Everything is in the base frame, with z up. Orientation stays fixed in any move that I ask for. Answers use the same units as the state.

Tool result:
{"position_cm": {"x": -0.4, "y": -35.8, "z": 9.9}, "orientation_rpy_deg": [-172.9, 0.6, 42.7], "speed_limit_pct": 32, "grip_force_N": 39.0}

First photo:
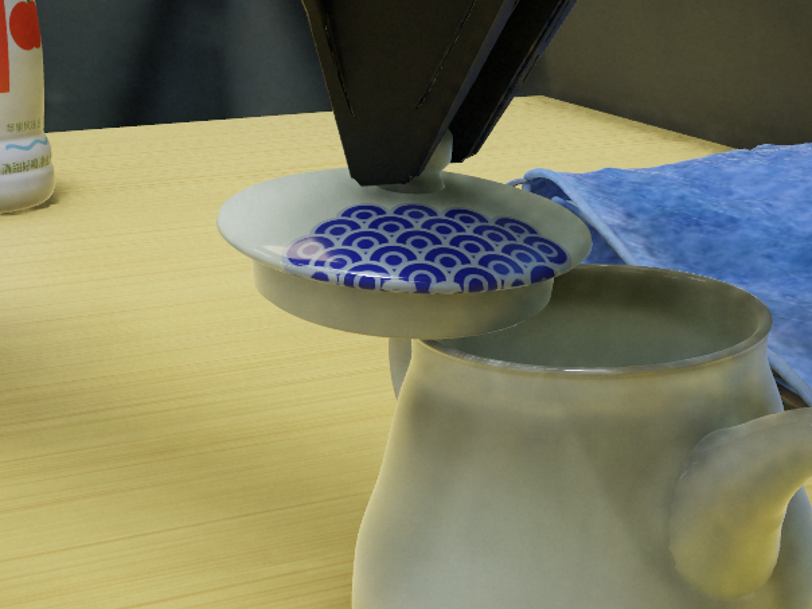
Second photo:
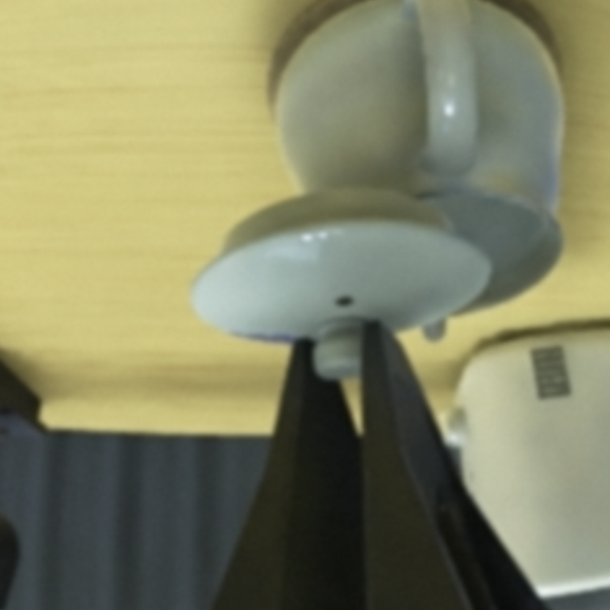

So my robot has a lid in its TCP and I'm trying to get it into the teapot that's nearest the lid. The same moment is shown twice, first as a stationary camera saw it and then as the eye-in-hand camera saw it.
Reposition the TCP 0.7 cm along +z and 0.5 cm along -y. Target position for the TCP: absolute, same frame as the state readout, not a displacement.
{"x": -0.4, "y": -36.3, "z": 10.6}
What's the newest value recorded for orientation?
[-172.9, 0.6, 42.7]
